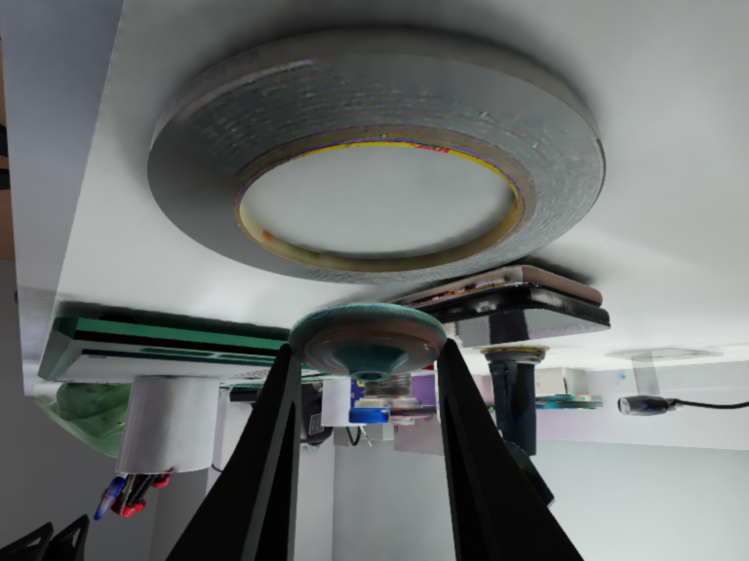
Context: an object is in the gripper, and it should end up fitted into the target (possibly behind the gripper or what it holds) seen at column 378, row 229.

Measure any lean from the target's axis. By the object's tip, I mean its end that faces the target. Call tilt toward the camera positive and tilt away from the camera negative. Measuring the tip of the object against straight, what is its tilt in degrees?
-11.1°
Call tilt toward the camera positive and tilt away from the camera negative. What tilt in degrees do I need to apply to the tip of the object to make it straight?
+11.1°
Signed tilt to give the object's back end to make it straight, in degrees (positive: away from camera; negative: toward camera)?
+11.1°
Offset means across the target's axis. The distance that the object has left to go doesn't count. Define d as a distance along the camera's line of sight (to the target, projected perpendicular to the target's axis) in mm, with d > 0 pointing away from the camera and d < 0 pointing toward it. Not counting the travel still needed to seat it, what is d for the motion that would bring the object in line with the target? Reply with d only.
-4
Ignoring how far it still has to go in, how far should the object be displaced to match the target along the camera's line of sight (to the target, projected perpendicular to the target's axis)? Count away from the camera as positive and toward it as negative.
-4 mm
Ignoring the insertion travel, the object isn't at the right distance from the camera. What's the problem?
It's too far from the camera.
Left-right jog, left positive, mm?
-3 mm
